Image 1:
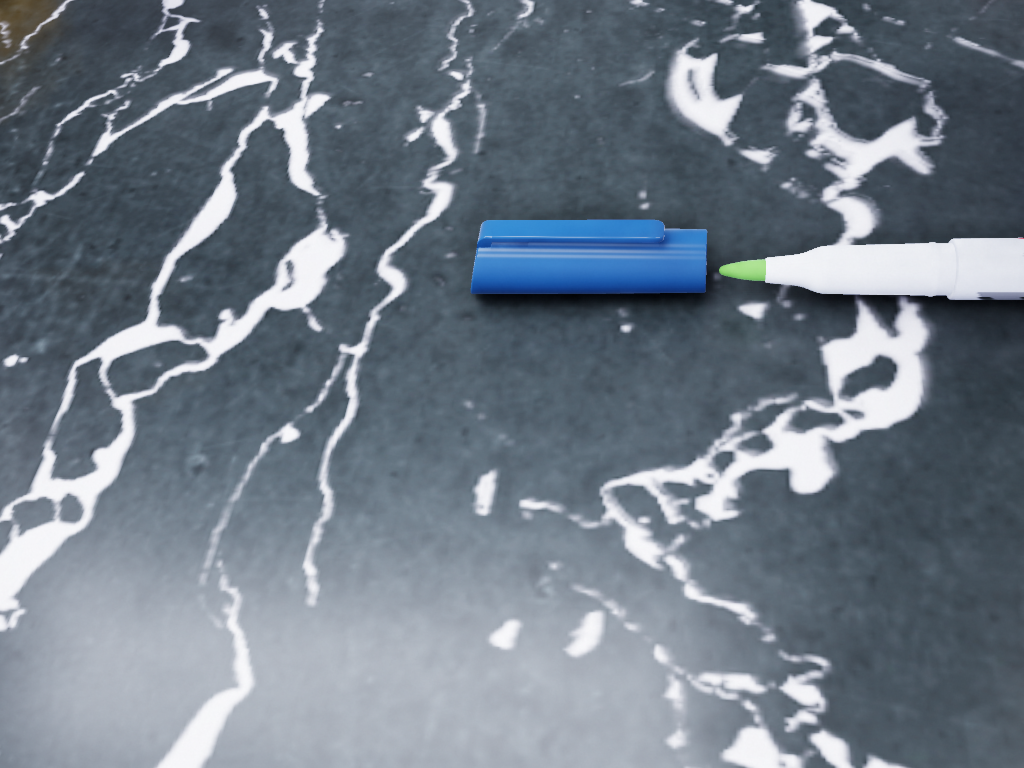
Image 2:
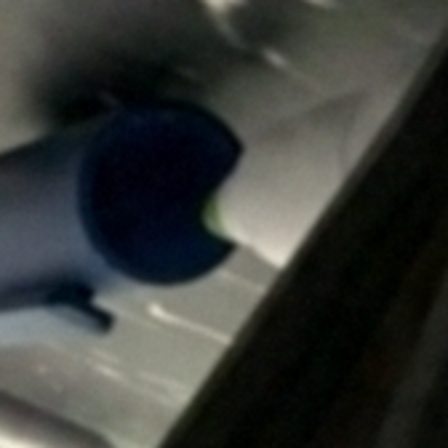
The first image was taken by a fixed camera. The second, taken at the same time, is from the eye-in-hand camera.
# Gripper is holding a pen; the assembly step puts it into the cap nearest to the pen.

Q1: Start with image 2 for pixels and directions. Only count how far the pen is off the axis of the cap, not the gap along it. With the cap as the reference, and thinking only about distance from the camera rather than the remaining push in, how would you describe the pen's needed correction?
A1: Closer to the camera
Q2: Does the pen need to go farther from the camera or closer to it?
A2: Closer to the camera, by 2 mm.
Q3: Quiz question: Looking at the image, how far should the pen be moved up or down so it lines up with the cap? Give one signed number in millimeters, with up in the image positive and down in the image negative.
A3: +2 mm
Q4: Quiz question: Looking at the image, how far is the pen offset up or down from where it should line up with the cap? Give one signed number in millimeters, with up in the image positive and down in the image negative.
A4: -2 mm
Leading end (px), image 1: x=719, y=270
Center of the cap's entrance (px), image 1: x=706, y=261
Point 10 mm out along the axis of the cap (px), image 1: x=766, y=261
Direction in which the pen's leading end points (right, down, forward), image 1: [-0.98, -0.01, 0.17]
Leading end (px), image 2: x=214, y=215
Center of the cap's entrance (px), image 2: x=168, y=191
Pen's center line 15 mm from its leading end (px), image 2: x=295, y=196
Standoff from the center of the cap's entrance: 2 mm
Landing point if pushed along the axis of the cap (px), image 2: x=203, y=217
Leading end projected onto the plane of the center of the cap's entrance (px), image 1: x=706, y=270
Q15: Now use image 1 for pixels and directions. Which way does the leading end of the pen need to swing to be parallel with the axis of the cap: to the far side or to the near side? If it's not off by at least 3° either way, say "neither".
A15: neither
